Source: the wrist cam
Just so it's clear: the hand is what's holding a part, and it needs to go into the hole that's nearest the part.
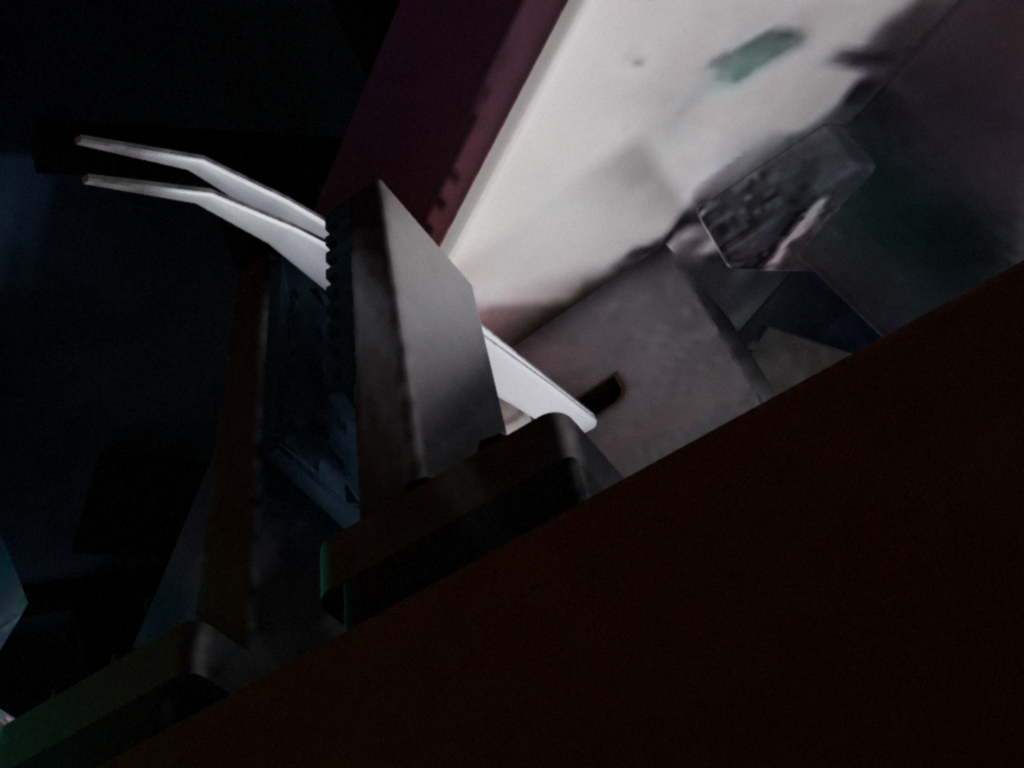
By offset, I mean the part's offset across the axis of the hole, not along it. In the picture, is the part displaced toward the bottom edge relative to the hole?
Yes
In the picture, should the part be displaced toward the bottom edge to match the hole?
No
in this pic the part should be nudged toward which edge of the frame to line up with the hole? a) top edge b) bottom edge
a
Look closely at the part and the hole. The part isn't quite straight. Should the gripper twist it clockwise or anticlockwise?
anticlockwise
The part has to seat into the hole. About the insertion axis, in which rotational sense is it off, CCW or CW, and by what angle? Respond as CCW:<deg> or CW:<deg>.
CW:6
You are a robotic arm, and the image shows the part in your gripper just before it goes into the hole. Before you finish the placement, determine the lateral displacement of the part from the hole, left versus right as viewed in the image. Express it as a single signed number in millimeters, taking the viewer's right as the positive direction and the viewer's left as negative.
+1.8 mm
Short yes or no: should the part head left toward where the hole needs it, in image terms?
Yes
